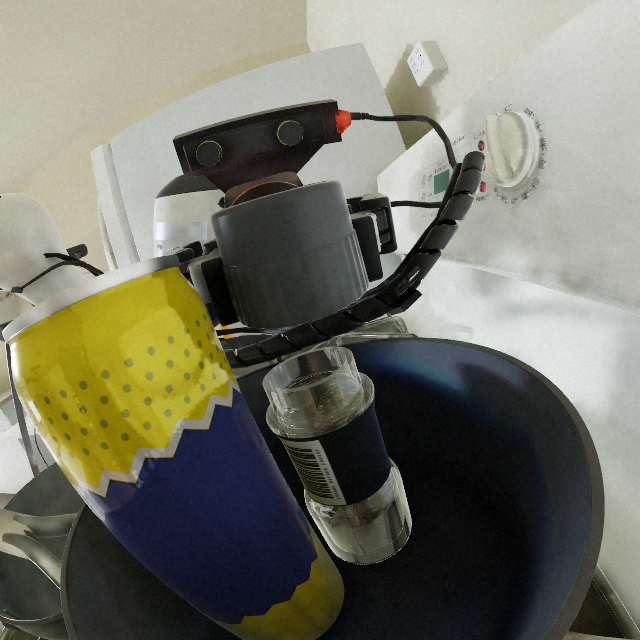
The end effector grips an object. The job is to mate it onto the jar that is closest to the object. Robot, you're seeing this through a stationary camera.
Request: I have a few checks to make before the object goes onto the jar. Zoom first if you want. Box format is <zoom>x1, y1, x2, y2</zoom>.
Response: <zoom>190, 130, 500, 440</zoom>
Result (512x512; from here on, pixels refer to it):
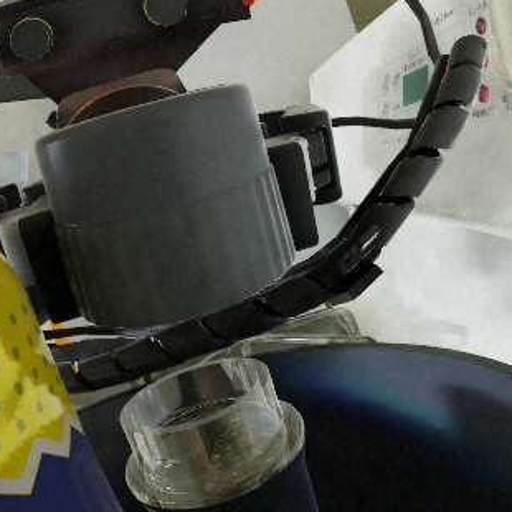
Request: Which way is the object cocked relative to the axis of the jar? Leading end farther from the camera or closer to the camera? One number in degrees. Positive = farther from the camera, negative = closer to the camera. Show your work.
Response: If it were straight, the object would be seen about 81° from end-on
It's seen about 71° from end-on
Its top leans 81 - 71 = 10° closer to the camera, so its leading end points farther from the camera
Answer: 10
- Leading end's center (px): (184, 274)
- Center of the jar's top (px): (193, 391)
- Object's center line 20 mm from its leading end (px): (158, 177)
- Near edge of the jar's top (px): (202, 424)
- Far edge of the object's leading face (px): (173, 246)
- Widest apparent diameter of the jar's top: 158 px
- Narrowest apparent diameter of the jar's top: 60 px
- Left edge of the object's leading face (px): (78, 306)
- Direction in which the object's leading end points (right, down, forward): [0.23, 0.88, 0.40]
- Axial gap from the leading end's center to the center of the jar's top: 24.1 mm
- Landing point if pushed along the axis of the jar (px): (221, 382)
